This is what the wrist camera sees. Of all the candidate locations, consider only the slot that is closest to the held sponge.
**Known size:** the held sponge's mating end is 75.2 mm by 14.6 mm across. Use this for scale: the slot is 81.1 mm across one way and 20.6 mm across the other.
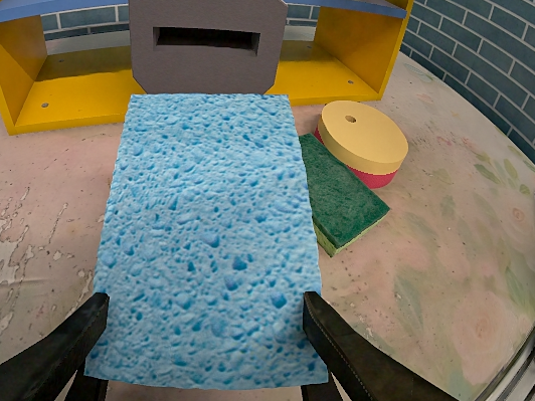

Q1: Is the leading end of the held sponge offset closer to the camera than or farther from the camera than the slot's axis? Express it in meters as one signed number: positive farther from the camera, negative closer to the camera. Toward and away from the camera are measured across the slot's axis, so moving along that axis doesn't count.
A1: -0.0043

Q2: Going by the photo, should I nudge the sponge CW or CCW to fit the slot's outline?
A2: Nudge it 4.1° CW.

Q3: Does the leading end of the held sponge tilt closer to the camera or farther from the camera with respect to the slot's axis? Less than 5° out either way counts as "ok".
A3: Closer

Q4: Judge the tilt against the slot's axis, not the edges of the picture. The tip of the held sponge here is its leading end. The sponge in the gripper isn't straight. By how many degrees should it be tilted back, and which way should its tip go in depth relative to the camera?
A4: 12.7°, tip away from the camera

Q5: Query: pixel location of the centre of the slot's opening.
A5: (206, 41)

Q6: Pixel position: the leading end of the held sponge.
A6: (209, 102)

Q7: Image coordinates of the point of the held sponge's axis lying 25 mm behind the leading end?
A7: (208, 144)

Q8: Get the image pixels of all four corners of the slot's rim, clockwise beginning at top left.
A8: (152, 26), (260, 32), (256, 57), (153, 51)

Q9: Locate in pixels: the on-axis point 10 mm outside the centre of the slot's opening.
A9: (205, 46)

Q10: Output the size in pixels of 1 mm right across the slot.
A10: 1.3

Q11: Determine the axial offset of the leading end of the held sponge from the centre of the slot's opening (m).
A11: 0.0943

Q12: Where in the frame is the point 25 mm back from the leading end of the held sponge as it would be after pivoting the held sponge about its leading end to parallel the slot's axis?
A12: (209, 134)

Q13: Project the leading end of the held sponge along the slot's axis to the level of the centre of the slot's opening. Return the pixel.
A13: (208, 36)
